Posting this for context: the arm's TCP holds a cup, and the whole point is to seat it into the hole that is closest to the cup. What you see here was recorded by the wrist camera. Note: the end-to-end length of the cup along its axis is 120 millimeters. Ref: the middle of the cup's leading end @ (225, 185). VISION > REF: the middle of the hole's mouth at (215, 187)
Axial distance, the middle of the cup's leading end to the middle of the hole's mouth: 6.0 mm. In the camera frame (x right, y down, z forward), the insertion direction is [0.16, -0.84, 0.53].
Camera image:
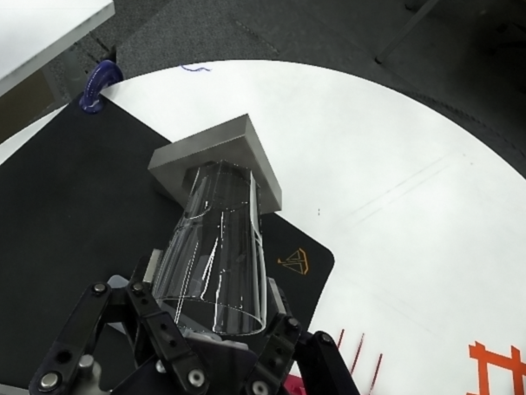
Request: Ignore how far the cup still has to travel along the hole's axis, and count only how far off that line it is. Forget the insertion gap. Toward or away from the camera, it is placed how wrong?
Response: Too much toward the camera

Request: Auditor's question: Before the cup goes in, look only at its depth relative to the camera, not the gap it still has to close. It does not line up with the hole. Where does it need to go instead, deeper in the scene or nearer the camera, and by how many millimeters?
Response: Deeper in the scene, 13 mm

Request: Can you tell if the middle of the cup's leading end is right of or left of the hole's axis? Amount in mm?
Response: 10 mm right

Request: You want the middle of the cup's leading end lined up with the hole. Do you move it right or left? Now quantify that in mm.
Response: 10 mm left
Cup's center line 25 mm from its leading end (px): (222, 206)
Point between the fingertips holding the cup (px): (210, 266)
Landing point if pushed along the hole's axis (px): (226, 180)
